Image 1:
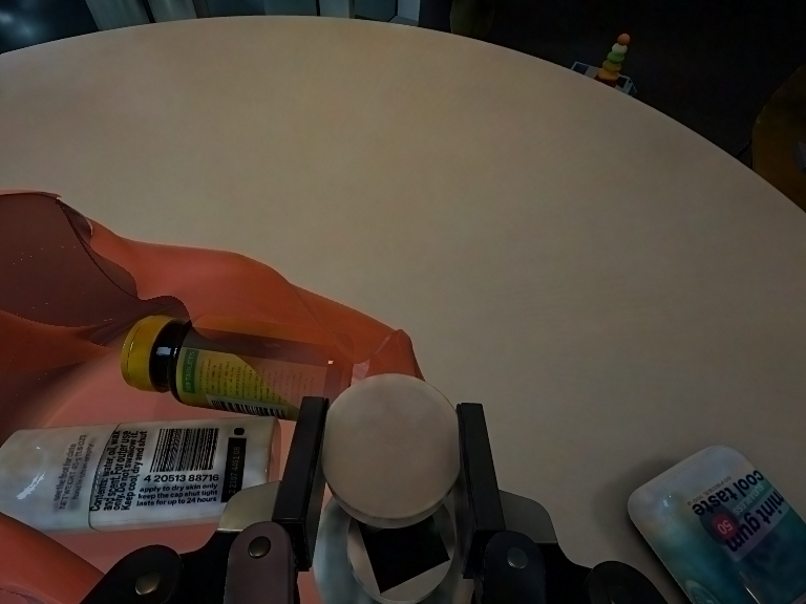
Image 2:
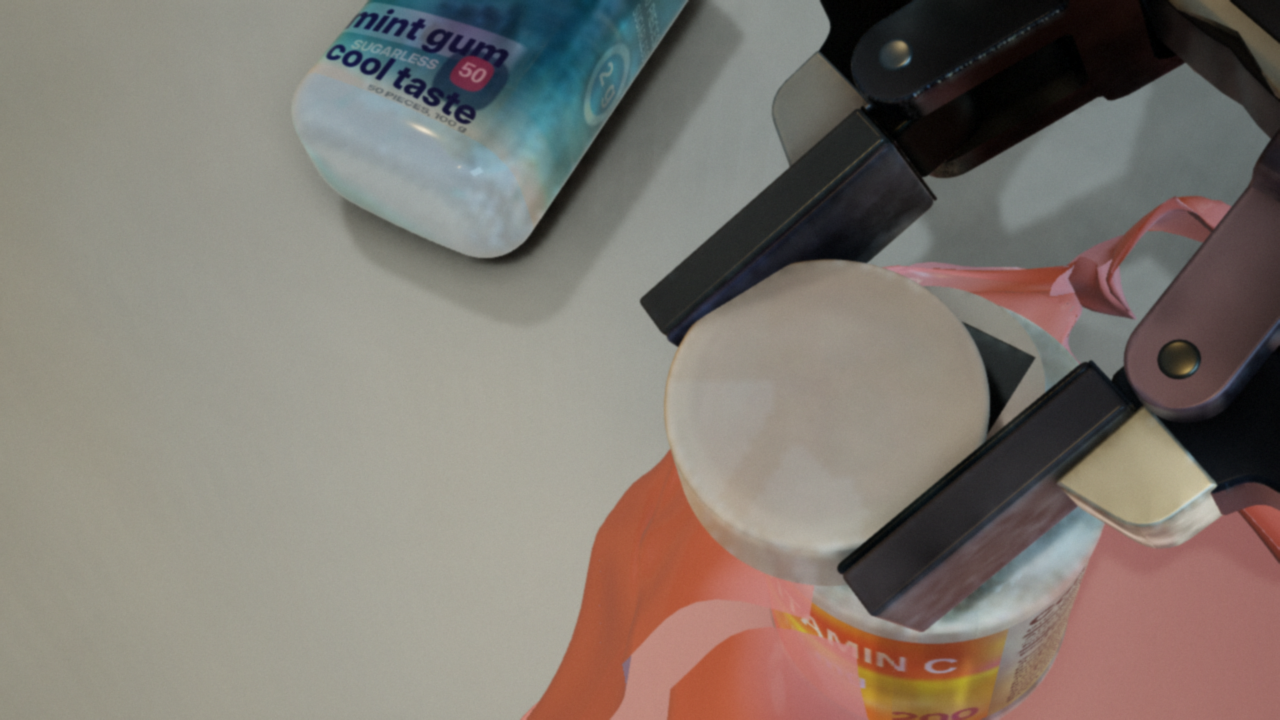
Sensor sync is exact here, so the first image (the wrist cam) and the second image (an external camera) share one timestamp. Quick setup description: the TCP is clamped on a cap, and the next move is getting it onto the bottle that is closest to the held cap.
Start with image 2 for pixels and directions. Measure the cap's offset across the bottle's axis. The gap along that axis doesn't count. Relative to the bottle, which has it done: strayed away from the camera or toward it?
toward

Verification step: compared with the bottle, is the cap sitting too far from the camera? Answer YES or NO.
NO

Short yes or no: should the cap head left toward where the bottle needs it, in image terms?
No
